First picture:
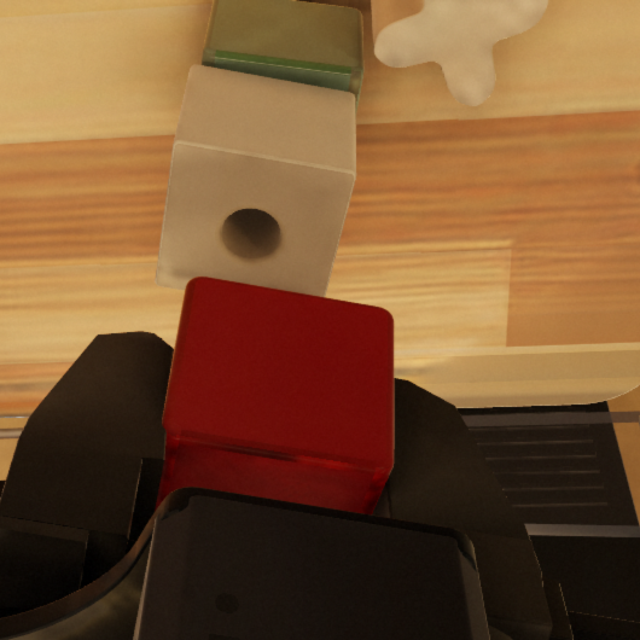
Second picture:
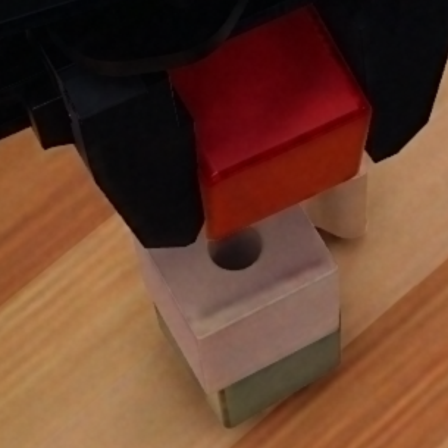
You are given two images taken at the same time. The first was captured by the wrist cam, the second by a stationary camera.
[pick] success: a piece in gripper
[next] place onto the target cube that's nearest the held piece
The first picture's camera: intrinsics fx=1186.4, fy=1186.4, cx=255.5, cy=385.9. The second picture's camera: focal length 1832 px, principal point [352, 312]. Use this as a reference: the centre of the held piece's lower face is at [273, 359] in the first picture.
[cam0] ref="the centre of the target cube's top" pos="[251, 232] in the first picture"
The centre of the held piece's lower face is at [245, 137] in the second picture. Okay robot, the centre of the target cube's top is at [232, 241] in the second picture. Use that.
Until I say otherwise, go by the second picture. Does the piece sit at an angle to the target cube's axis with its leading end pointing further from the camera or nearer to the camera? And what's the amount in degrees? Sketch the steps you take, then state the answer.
If it were straight, the piece would be seen about 30° from end-on
It's seen about 23° from end-on
Its tail end leans 30 - 23 = 7° nearer to the camera, so its leading end points further from the camera
Answer: 7° further

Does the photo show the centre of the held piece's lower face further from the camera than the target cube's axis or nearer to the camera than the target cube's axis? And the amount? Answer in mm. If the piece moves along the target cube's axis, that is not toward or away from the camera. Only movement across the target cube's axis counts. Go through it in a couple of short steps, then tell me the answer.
The second picture: leading end at [245, 137], target cube at [232, 241]
The first picture: leading end at [273, 359], target cube at [251, 232]
Let g be the gap along the axis, d the offset away from the second picture's camera, and s the offset to the right in the second picture
s ≈ 4.6 mm
In the second picture it looks 17.4 mm out along the axis: 0.46 g + 0.89 d - 0.01 s = 17.4
In the first picture it looks 18.1 mm out along the axis: 0.54 g - 0.76 d + 0.36 s = 18.1
Solving: g = 33.6 mm, d = 2.2 mm
Answer: 2.2 mm further

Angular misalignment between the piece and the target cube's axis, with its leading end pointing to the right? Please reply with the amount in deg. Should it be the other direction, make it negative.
-4

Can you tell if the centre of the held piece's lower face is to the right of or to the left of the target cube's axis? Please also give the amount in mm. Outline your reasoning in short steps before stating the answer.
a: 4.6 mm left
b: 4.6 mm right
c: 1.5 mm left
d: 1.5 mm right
Leading end at [245, 137], target cube at [232, 241]
Gap along the axis ≈ 33.6 mm
Pushed straight on, it lands at [255, 227]
Its miss has a component of 24.4 px to the right
Scale that way ≈ 5.33 px/mm
Offset = 24.4 / 5.33 = 4.6 mm
Answer: b

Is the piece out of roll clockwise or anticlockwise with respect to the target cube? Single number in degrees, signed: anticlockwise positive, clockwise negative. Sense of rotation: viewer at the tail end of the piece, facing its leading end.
-1

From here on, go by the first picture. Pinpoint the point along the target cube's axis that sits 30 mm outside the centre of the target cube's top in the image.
[239, 341]

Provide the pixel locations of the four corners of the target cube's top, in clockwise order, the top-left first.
[172, 140], [358, 172], [322, 316], [152, 288]

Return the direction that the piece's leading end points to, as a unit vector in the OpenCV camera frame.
[0.07, -0.75, 0.66]

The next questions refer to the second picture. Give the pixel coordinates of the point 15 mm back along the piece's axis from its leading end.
[247, 101]

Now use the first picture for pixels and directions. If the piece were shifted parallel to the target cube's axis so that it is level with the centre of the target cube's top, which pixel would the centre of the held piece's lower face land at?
[281, 235]
